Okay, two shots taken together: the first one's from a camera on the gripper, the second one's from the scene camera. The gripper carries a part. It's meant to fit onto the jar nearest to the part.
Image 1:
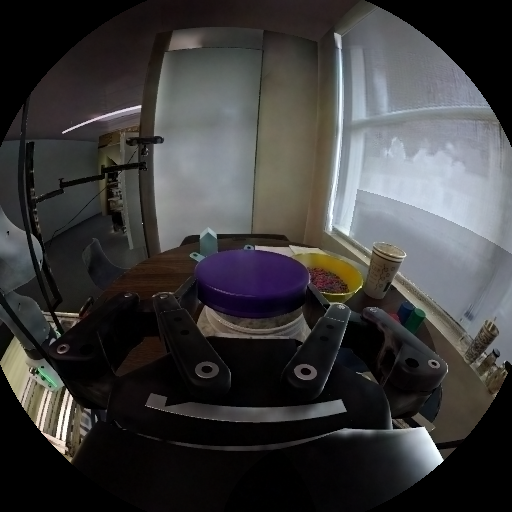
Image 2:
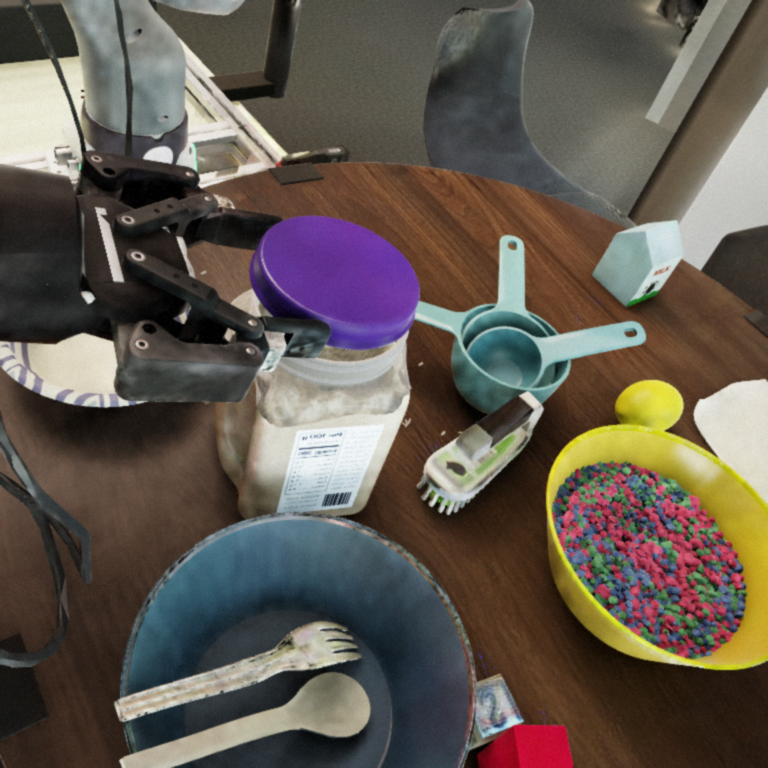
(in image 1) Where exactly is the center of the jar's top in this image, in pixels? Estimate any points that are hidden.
[258, 291]

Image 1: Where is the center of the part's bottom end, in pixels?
[251, 282]

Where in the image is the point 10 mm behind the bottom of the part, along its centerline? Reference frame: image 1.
[252, 271]

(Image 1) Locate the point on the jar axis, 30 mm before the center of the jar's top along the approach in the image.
[260, 259]

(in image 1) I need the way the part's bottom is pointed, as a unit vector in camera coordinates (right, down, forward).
[-0.06, 0.94, 0.33]

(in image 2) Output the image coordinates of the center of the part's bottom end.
[334, 287]

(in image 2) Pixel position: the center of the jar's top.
[333, 305]

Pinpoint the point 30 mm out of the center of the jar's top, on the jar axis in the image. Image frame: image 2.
[344, 264]

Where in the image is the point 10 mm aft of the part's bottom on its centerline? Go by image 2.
[339, 273]

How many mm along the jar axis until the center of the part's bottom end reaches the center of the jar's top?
8.0 mm

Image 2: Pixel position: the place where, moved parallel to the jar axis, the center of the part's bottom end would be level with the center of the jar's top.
[331, 297]

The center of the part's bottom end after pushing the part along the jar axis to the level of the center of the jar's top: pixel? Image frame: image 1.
[251, 290]

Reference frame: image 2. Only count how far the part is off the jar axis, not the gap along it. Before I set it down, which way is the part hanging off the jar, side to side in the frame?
Left

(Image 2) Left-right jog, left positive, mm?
-1.8 mm

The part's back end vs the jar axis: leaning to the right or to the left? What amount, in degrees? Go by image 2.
right, 5°

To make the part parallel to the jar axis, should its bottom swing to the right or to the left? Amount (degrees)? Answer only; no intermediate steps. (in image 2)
right, 5°

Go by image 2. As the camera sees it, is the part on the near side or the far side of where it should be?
the far side

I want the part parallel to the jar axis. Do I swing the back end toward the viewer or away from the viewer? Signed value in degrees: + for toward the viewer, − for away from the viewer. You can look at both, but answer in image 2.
3

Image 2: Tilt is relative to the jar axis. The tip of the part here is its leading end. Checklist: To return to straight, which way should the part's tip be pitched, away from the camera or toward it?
The tip should be pitched 3° away from the camera.

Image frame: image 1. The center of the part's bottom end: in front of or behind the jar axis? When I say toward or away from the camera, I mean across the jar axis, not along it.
behind

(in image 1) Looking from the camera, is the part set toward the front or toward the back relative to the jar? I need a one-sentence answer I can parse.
It is set toward the back.
